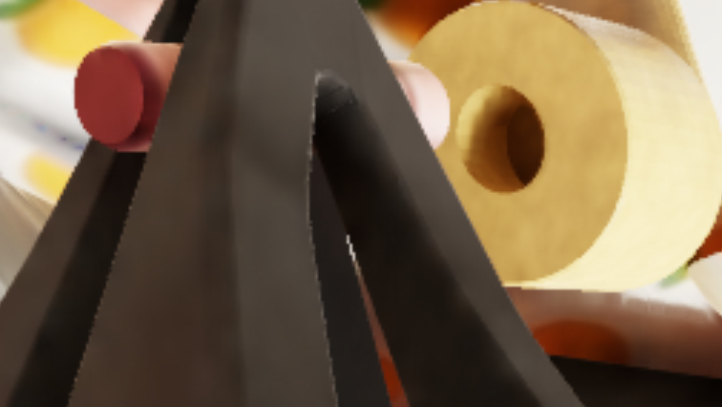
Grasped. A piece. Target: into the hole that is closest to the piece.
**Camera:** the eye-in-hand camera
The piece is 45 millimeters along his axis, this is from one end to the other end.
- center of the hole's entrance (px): (500, 138)
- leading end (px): (412, 108)
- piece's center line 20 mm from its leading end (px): (294, 102)
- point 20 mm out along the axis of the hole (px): (391, 121)
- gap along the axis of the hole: 20.1 mm
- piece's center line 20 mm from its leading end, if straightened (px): (285, 87)
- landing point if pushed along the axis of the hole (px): (521, 126)
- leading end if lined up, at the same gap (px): (390, 121)
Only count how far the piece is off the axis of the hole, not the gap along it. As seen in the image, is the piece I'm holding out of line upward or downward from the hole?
upward
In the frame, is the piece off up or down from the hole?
up
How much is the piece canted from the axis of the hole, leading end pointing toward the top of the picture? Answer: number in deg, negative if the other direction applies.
+4
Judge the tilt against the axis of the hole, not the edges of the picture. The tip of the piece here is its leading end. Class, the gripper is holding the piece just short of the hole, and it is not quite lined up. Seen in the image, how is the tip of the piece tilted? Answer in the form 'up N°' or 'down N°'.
up 4°
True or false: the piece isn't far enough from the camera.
True
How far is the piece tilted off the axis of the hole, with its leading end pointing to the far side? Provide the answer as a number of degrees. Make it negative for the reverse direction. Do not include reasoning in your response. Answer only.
+3
